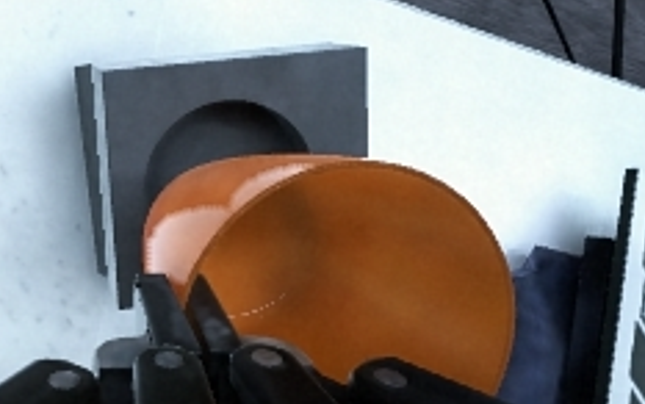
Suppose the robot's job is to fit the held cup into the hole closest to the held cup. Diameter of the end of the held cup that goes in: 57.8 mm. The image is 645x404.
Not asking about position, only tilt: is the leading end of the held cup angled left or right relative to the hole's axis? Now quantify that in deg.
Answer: 5 degrees left
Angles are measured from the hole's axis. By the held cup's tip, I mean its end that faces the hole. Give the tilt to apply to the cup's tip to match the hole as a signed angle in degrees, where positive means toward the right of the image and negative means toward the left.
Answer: +5°
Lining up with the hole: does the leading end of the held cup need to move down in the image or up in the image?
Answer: up
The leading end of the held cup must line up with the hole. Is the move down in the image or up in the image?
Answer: up
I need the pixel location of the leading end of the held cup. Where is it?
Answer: (217, 236)
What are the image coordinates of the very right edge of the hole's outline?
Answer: (314, 184)
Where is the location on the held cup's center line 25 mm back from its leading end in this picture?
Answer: (248, 261)
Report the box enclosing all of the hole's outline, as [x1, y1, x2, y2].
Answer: [144, 100, 314, 266]
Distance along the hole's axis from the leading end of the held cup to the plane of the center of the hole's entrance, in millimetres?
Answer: Unclear from this far: roughly 5 to 32 mm. A closer look would help.
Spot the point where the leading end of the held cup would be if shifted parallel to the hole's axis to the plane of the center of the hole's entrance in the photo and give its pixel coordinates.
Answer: (201, 219)
